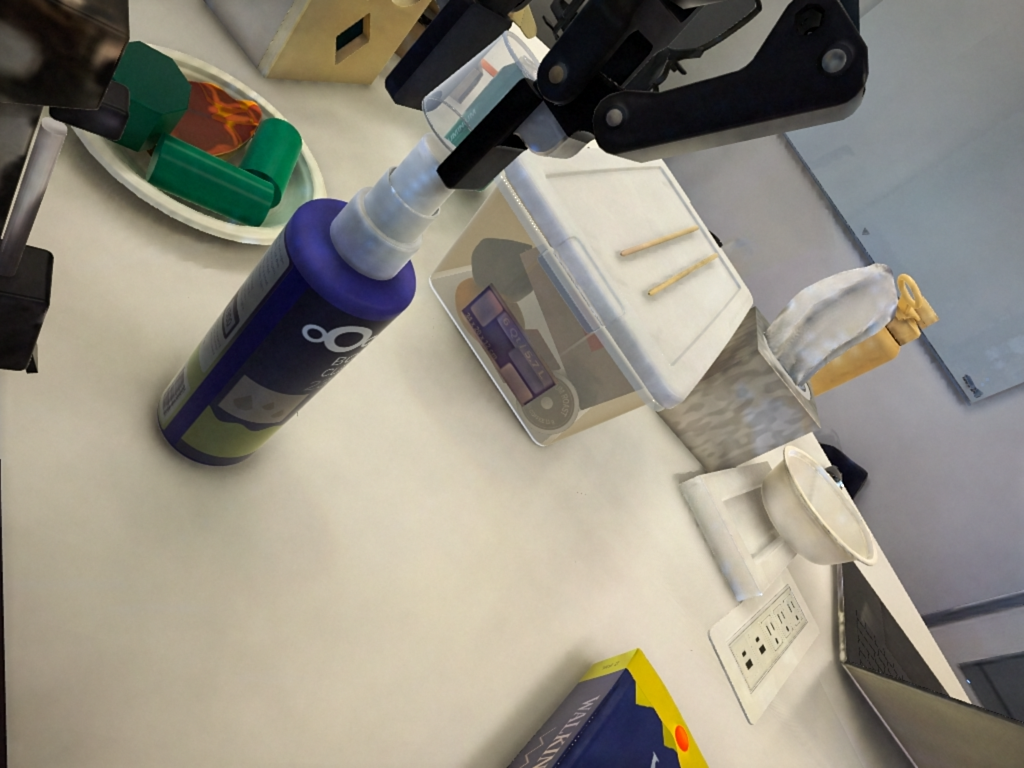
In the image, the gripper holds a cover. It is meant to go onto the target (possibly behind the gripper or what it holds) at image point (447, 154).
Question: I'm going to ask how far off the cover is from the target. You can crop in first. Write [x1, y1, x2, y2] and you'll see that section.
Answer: [310, 0, 550, 240]
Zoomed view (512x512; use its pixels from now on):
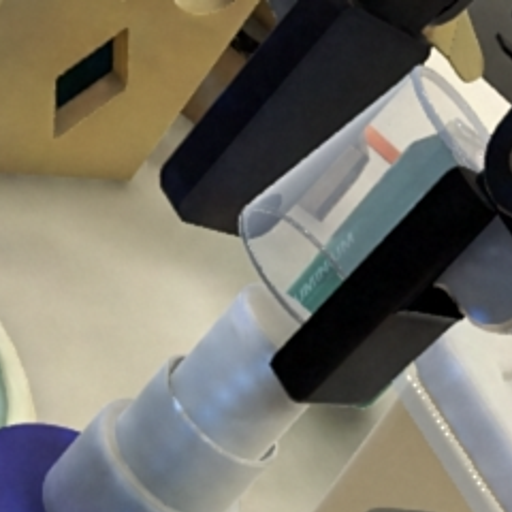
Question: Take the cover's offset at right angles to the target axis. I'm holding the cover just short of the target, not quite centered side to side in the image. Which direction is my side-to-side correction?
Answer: Rightward.
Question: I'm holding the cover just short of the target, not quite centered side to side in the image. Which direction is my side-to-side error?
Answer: Leftward.
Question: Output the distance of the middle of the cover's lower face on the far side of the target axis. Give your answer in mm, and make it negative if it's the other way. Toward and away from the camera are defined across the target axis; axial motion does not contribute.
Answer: 7
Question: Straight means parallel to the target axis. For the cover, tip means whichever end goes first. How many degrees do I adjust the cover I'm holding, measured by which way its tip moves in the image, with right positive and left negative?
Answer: 4°
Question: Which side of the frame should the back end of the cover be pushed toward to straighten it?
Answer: Left
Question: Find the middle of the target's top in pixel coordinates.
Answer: (294, 328)
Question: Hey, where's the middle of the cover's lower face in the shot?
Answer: (306, 282)
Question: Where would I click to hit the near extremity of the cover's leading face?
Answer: (282, 309)
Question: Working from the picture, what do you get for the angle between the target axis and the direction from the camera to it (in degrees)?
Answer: 66
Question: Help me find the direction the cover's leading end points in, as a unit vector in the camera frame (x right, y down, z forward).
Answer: [-0.73, 0.44, 0.53]
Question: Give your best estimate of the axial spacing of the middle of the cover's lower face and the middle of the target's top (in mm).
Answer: 3
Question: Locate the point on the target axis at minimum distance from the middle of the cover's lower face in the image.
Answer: (308, 311)
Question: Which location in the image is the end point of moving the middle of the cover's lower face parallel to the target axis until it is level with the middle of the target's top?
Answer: (291, 299)
